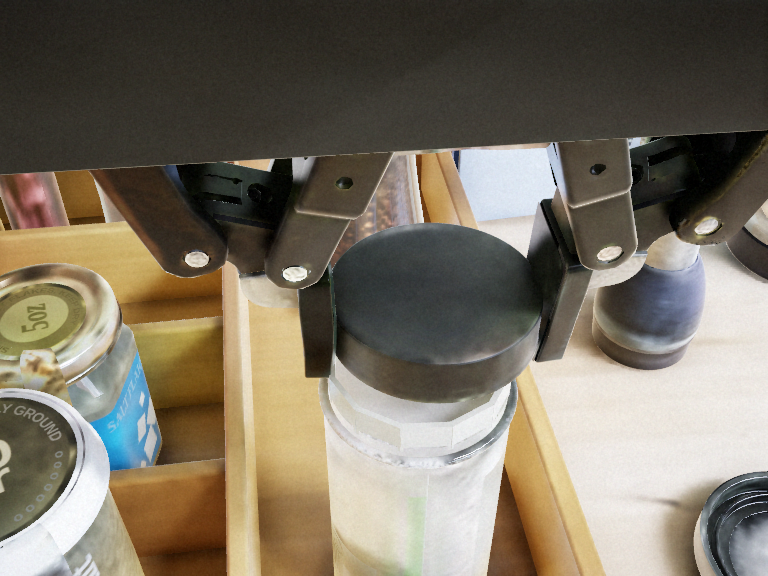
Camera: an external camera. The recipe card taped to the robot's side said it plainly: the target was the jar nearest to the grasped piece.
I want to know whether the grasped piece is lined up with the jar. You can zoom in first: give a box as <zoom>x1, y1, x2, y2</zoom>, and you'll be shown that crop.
<zoom>280, 190, 600, 510</zoom>
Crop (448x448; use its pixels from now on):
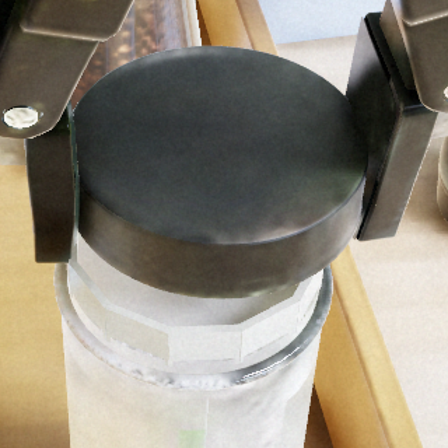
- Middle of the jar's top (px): (194, 233)
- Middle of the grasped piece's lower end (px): (213, 188)
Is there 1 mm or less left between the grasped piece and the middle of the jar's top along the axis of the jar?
No
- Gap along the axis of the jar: 5.0 mm
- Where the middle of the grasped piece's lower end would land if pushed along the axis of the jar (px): (212, 209)
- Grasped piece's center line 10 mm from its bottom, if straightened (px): (215, 145)
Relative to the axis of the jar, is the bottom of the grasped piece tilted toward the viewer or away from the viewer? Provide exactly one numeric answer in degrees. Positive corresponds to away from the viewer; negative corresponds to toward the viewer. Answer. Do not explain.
-1
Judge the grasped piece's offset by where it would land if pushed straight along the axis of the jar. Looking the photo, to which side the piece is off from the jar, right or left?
Right
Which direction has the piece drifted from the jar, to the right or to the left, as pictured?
It has drifted to the right.
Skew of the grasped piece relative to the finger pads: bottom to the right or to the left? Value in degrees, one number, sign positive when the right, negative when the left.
1
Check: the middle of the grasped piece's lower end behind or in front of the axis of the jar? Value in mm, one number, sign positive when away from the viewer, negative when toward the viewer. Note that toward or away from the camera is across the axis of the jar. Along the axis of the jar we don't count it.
5.9
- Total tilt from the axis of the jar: 1 degree
